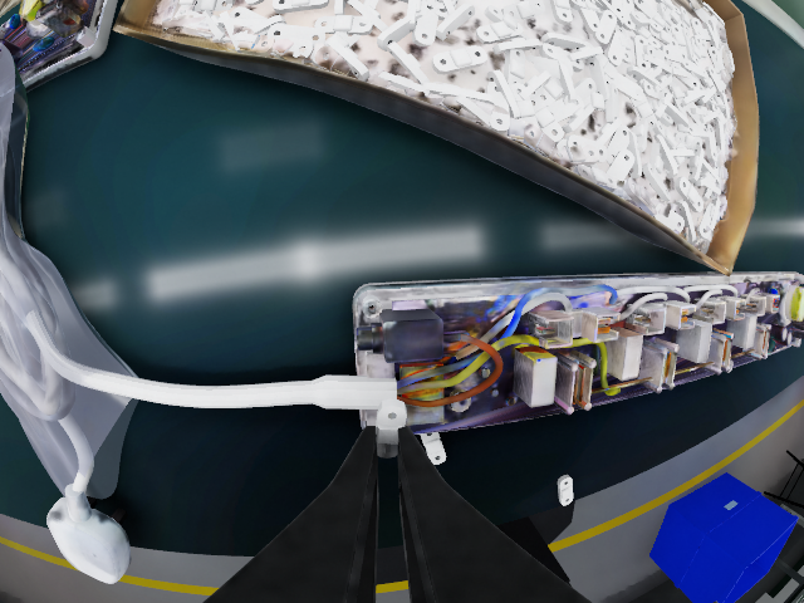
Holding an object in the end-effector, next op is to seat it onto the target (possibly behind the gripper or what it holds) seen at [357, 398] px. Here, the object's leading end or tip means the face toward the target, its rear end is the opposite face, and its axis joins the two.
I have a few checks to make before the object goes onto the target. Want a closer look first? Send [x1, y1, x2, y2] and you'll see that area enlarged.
[300, 320, 510, 530]
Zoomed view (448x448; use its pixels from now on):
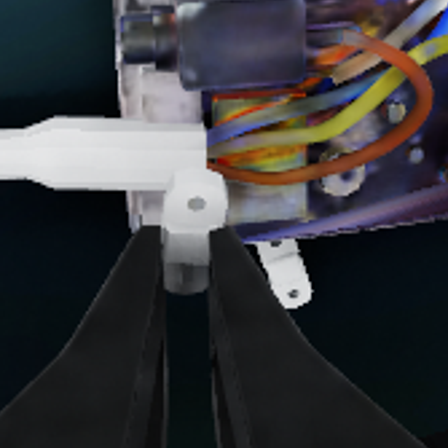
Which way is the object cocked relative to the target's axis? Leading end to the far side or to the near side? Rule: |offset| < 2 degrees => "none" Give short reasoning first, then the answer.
Leading end at [189, 226]
10 mm back along its center line: [191, 281]
If it were straight, that would be at [197, 263]
The difference has a component of 18.3 px to the far side
At about 6.74 px/mm, that's 18.3 / 6.74 = 2.7 mm
Its rear end leans asin(2.7 / 10) = 16° that way, so its leading end points to the near side
Answer: near side
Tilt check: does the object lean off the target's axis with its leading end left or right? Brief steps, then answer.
Leading end at [189, 226]
10 mm back along its center line: [191, 281]
If it were straight, that would be at [197, 263]
The difference has a component of 7.9 px left
At about 8.07 px/mm, that's 7.9 / 8.07 = 1.0 mm
Its rear end leans asin(1.0 / 10) = 6° that way, so its leading end points right
Answer: right
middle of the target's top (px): [121, 167]
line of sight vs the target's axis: 23 degrees
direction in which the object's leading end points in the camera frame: [-0.04, -0.42, 0.91]
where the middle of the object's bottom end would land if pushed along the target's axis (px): [176, 163]
